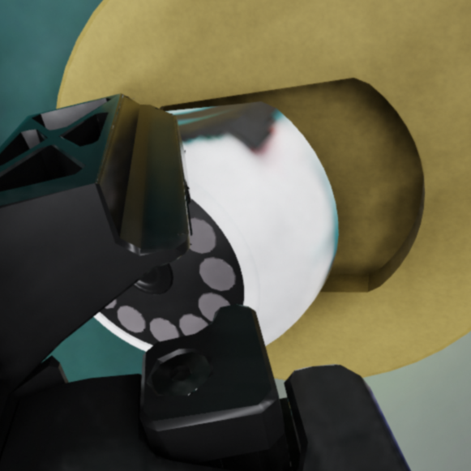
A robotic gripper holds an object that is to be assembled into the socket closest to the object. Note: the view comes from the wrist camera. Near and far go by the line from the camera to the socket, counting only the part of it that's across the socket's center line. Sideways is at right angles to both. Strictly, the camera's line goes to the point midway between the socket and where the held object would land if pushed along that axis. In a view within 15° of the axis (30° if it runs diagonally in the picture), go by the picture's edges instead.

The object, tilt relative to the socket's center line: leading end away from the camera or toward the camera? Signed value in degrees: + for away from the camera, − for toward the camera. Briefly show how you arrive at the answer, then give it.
Leading end at (196, 215)
10 mm back along its center line: (180, 231)
If it were straight, that would be at (184, 231)
The difference has a component of 2.8 px away from the camera
At about 2.97 px/mm, that's 2.8 / 2.97 = 0.9 mm
Its rear end leans asin(0.9 / 10) = 5° that way, so its leading end points toward the camera
Final answer: -5
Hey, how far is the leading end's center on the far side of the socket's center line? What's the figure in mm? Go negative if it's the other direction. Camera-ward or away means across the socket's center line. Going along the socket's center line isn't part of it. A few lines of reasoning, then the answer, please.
Leading end at (196, 215), socket at (267, 202)
Gap along the axis ≈ 9.2 mm
Pushed straight in, it lands at (205, 201)
Its miss has a component of 30.3 px away from the camera
Scale that way ≈ 2.95 px/mm
Offset = 30.3 / 2.95 = 10.3 mm
Final answer: 10.3
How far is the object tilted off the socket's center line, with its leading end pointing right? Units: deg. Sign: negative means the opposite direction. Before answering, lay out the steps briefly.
Leading end at (196, 215)
10 mm back along its center line: (180, 231)
If it were straight, that would be at (184, 231)
The difference has a component of 4.0 px left
At about 3.63 px/mm, that's 4.0 / 3.63 = 1.1 mm
Its rear end leans asin(1.1 / 10) = 6° that way, so its leading end points right
Final answer: 6
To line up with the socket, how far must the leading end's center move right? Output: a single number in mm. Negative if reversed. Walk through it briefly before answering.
Leading end at (196, 215), socket at (267, 202)
Gap along the axis ≈ 9.2 mm
Pushed straight in, it lands at (205, 201)
Its miss has a component of 54.4 px left
Scale that way ≈ 3.36 px/mm
Offset = 54.4 / 3.36 = 16.2 mm
Final answer: 16.2
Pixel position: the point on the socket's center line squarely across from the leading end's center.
(261, 216)
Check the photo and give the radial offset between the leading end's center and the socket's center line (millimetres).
19.2 mm
